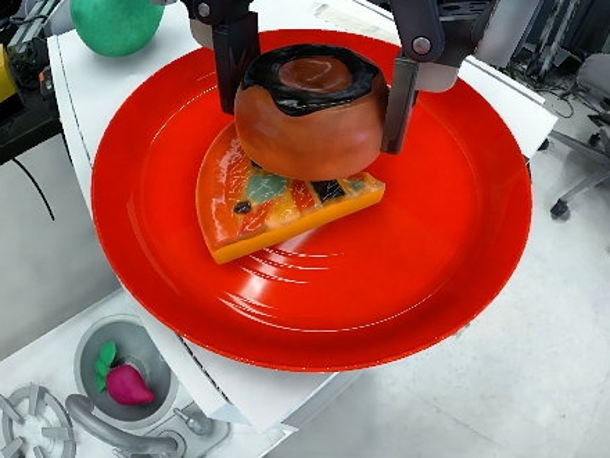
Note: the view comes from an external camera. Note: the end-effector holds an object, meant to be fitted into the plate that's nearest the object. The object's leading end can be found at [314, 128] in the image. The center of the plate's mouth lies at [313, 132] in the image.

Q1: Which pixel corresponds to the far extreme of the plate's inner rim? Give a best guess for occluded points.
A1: [322, 31]
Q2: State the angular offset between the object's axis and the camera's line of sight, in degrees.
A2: 54°
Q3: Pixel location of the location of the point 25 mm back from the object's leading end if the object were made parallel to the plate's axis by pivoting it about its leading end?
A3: [318, 75]
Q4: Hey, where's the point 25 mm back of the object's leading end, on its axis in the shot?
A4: [315, 71]
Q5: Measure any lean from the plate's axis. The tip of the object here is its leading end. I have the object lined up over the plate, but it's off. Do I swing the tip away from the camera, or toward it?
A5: Away from the camera.
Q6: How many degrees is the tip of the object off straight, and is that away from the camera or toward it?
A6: 6°, toward the camera
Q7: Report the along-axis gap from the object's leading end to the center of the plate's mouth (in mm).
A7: 4 mm
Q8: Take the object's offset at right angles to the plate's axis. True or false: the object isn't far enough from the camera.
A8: True
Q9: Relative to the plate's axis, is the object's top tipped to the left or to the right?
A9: left
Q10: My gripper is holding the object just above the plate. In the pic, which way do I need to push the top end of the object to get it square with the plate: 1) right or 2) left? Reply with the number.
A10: 1
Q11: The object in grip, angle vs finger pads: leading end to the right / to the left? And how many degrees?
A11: 0°
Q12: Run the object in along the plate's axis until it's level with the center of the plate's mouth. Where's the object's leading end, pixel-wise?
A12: [313, 136]
